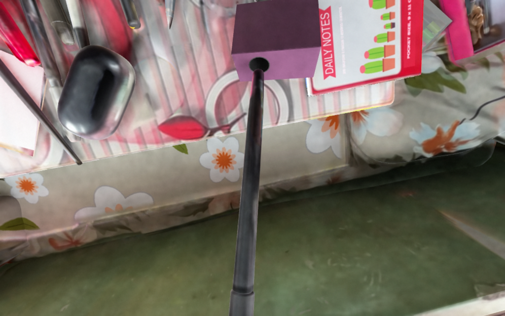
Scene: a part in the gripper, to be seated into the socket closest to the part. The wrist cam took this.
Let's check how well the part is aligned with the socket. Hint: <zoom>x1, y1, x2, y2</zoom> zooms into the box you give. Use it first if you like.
<zoom>220, 20, 320, 120</zoom>
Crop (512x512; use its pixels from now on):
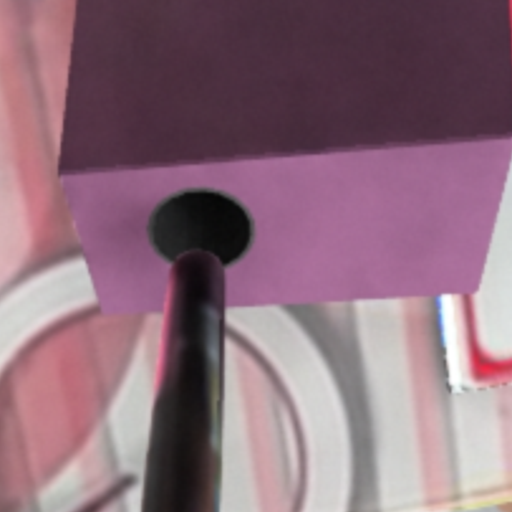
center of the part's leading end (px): (198, 266)
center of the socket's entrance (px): (201, 232)
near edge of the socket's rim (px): (203, 191)
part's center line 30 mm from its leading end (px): (183, 468)
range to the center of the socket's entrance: 13.6 cm
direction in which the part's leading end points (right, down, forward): [0.07, -0.94, 0.33]
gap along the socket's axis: 8.3 mm
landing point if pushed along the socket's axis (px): (201, 214)
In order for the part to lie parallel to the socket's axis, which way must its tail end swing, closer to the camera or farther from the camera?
farther
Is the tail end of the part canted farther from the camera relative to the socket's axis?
no
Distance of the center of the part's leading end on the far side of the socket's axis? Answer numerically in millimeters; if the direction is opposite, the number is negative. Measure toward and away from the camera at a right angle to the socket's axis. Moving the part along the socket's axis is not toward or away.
-3.0
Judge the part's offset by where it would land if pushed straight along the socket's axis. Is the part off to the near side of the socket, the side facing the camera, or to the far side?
near
